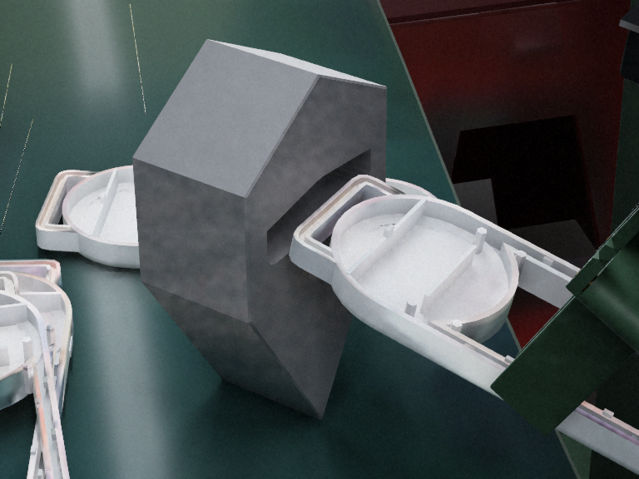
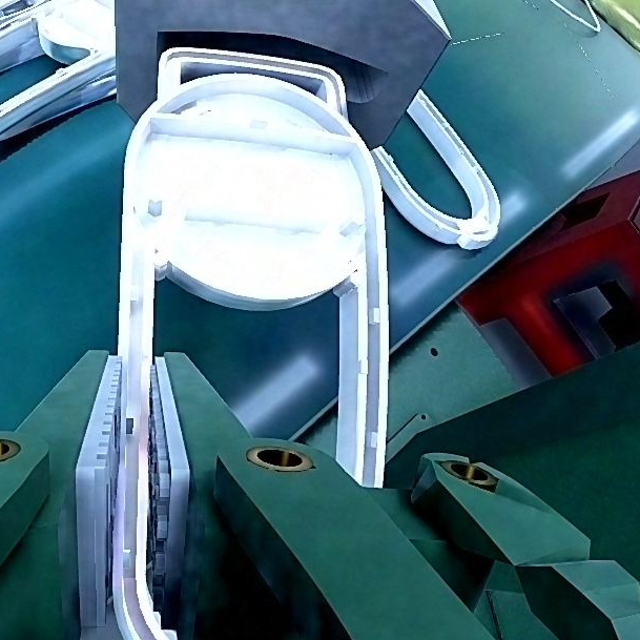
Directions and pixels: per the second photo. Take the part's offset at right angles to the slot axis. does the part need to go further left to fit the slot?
no
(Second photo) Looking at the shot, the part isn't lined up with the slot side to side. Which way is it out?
Left
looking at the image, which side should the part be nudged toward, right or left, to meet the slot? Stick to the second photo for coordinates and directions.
right
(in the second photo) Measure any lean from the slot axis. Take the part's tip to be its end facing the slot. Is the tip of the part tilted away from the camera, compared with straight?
No
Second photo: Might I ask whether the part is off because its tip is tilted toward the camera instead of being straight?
Yes
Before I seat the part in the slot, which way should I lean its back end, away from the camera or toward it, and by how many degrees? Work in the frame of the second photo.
Toward the camera, by 12 degrees.
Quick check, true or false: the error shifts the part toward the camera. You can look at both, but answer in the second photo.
True
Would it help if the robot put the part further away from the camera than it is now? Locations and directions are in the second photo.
Yes
